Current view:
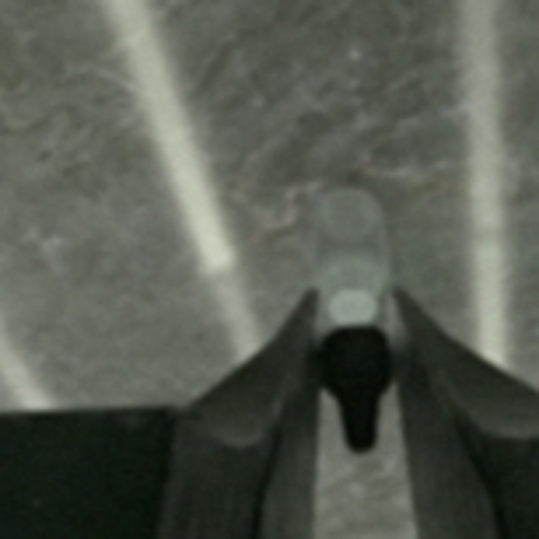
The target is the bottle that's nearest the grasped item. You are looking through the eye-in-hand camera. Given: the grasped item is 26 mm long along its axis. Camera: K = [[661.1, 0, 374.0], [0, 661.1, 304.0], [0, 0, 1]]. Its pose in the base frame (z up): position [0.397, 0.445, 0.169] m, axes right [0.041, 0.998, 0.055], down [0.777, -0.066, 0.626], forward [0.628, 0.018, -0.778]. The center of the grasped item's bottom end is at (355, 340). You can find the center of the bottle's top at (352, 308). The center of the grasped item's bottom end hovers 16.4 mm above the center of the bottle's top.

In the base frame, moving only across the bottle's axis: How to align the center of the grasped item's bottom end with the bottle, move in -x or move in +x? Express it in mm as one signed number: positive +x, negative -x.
4
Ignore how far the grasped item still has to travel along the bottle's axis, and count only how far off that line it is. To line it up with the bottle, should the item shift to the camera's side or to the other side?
the other side
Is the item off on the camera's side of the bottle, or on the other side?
the camera's side
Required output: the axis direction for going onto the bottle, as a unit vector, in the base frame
[0.00, 0.00, -1.00]
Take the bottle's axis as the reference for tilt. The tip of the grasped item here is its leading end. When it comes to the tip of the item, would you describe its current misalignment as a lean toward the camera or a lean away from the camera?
Toward
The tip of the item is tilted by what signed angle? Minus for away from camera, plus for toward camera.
+19°
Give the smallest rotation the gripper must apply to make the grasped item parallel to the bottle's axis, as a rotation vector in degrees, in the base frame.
[0, -19, 0]
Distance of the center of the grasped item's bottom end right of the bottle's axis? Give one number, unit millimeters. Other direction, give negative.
0
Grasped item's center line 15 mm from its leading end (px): (358, 403)
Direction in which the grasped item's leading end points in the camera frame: [-0.07, -0.84, 0.54]
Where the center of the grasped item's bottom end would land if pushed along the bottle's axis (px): (352, 294)
